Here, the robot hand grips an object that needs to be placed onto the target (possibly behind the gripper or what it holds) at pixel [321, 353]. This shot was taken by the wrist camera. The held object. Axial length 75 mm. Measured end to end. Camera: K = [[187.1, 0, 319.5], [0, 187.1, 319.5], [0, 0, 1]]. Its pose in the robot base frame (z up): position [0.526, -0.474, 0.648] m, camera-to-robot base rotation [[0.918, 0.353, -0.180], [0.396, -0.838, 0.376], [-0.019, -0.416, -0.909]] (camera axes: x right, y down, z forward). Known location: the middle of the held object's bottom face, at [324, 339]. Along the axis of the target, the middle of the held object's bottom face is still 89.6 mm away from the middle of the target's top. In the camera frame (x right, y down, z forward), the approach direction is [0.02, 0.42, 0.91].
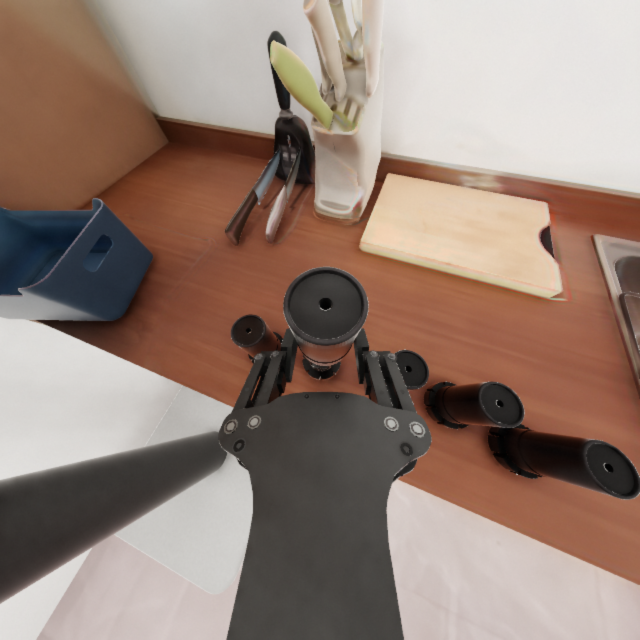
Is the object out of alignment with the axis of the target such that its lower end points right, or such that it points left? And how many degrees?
0°
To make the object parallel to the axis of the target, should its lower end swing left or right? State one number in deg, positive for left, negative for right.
0
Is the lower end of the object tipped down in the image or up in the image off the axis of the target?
up
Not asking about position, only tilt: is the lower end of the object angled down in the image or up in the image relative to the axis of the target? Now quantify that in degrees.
5° up
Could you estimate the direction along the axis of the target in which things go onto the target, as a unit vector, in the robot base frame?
[0.00, 0.00, -1.00]
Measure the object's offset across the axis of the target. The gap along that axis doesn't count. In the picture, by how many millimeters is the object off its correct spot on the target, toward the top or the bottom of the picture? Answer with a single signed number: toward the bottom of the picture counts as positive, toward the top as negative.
+11 mm
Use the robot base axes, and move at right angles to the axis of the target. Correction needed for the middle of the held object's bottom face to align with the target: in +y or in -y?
+y
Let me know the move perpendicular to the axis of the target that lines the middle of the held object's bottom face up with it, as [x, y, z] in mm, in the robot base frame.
[-7.3, 8.5, 0.0]
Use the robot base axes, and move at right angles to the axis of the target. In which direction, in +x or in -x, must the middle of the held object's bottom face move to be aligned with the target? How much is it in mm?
7 mm -x
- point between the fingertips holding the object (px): [325, 337]
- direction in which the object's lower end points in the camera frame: [0.02, 0.33, 0.94]
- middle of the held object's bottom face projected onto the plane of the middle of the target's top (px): [324, 362]
